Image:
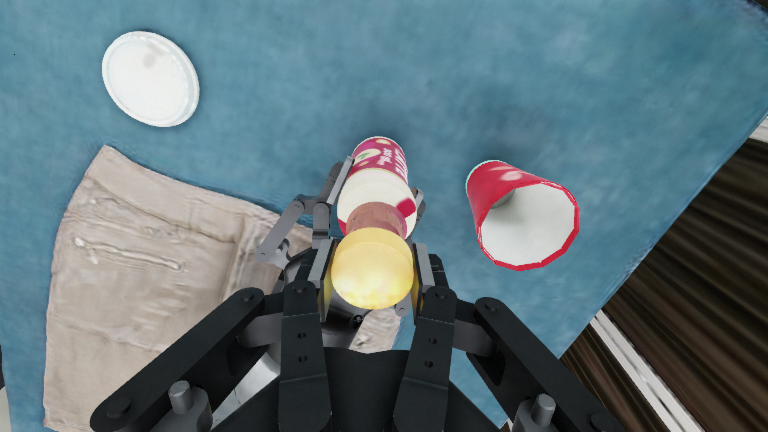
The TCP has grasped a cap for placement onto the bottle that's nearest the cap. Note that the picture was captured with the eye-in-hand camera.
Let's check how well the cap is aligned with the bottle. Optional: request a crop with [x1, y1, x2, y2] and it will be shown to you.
[320, 160, 490, 330]
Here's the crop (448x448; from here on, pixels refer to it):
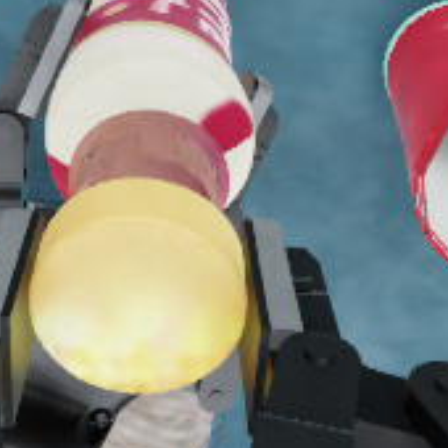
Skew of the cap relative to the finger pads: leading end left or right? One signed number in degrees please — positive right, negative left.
0
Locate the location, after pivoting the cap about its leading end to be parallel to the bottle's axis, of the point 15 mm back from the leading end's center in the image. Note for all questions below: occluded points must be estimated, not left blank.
x=140, y=305
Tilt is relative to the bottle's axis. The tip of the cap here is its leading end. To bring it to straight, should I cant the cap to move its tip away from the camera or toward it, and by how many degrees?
Tip away from the camera, 3°
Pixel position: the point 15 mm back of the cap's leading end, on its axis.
x=140, y=308
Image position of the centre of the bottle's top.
x=147, y=219
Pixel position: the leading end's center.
x=143, y=259
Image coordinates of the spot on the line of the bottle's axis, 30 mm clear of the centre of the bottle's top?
x=142, y=296
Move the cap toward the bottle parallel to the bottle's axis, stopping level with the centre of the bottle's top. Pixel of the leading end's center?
x=147, y=189
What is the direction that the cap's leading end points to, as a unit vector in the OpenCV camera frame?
[0.01, -0.47, 0.88]
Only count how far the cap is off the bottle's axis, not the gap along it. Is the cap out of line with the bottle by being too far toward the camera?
Yes
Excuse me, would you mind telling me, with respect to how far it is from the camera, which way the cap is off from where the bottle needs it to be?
Too near the camera
